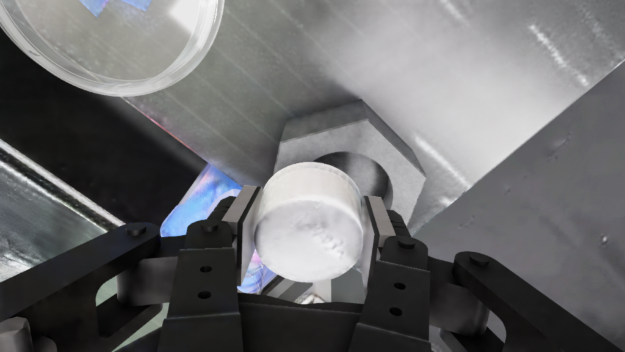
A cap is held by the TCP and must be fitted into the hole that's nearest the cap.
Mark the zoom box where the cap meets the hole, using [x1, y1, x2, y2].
[180, 30, 500, 350]
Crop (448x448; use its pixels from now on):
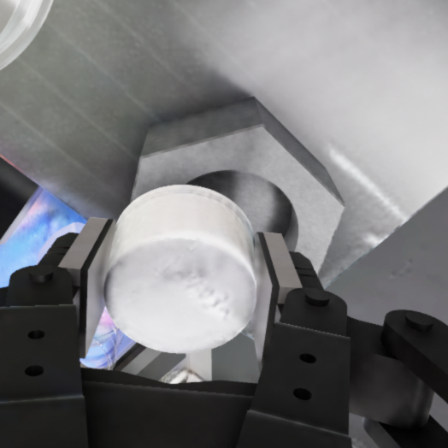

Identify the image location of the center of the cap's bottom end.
(183,245)

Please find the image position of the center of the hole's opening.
(228,235)

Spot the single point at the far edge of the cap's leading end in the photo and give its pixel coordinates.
(185,299)

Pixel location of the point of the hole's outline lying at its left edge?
(158,235)

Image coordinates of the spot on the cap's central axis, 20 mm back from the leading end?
(180,291)

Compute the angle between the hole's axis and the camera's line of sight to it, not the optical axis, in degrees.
28°

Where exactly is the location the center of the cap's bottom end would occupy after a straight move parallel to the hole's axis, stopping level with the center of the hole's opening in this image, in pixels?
(184,232)

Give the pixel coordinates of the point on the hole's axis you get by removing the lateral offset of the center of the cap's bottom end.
(229,247)

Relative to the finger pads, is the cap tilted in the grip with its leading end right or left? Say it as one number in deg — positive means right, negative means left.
-1

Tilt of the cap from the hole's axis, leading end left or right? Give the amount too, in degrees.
Right, 1°

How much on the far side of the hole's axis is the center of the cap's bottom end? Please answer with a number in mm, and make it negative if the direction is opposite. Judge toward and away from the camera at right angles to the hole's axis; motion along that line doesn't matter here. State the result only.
-0.8

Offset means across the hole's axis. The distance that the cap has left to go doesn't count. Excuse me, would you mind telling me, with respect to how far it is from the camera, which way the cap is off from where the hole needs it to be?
Too near the camera

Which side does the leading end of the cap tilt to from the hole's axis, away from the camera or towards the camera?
Towards

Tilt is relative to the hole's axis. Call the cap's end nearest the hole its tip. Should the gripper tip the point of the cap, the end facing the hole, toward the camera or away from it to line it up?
Away from it
